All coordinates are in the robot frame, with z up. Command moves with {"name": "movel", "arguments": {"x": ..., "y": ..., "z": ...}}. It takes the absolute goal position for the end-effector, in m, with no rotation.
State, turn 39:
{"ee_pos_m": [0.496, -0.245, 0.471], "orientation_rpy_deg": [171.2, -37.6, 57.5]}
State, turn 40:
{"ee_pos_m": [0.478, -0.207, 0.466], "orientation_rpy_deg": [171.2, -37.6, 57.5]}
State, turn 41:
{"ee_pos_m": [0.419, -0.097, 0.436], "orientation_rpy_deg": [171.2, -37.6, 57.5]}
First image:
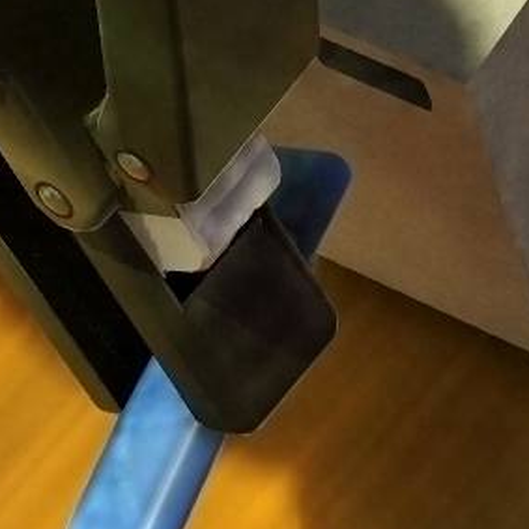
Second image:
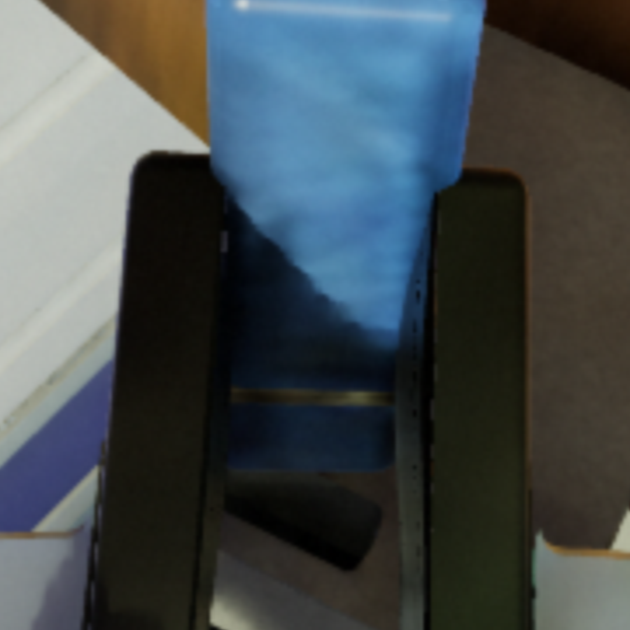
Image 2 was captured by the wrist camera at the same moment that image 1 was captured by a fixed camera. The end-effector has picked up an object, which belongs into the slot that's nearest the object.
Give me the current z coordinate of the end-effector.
0.436
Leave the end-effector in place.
{"name": "movel", "arguments": {"x": 0.419, "y": -0.097, "z": 0.436}}
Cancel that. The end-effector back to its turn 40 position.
{"name": "movel", "arguments": {"x": 0.478, "y": -0.207, "z": 0.466}}
